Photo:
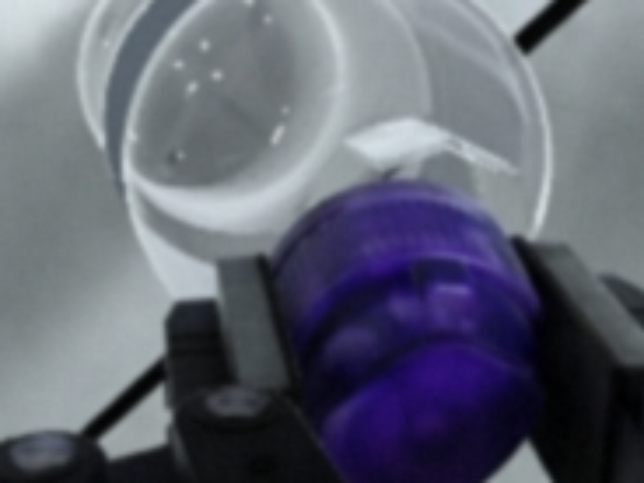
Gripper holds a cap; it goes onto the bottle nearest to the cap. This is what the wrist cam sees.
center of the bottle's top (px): [440, 239]
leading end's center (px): [386, 291]
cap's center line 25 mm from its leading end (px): [429, 414]
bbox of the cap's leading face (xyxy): [261, 177, 515, 394]
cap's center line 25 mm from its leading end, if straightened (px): [453, 353]
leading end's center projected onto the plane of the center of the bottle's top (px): [371, 277]

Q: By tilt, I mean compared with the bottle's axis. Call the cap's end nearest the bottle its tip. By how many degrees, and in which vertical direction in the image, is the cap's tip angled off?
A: 17° up

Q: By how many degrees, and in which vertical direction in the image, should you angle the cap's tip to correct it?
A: 17° down

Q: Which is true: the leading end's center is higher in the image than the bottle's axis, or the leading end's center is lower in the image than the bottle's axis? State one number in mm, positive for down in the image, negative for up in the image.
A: 4.9

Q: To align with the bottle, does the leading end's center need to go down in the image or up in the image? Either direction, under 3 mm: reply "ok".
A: up

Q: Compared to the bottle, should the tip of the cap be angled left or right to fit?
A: Left.

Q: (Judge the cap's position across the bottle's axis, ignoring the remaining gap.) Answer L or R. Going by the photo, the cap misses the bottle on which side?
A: L

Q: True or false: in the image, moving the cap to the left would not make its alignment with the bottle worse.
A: False
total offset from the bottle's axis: 10.2 mm
